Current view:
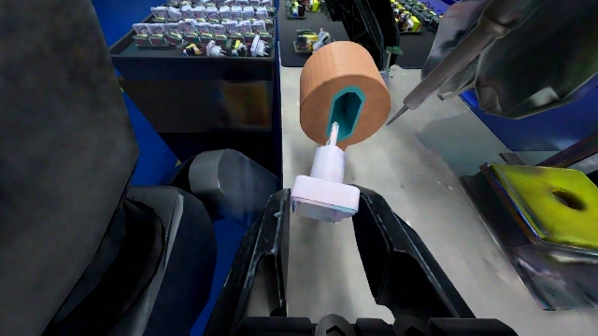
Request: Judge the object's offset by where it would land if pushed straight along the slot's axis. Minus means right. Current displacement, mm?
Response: 8 mm
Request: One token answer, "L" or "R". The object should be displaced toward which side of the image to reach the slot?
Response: R
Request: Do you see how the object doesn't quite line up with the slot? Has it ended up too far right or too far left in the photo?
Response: It's ended up too far left.
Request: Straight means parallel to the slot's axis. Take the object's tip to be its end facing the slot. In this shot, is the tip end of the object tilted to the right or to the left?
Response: It's tilted to the right.
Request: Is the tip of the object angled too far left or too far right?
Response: Too far right
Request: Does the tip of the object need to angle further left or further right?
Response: Further left
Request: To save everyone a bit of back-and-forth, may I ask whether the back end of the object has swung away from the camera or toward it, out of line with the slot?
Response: Away
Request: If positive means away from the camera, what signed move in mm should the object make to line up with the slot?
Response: +4 mm
